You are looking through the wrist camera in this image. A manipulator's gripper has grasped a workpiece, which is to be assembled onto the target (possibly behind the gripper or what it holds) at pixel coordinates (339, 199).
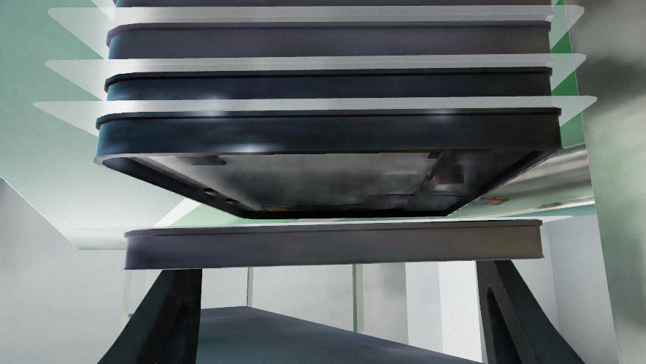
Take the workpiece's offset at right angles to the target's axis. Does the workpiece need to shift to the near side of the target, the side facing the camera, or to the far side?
near
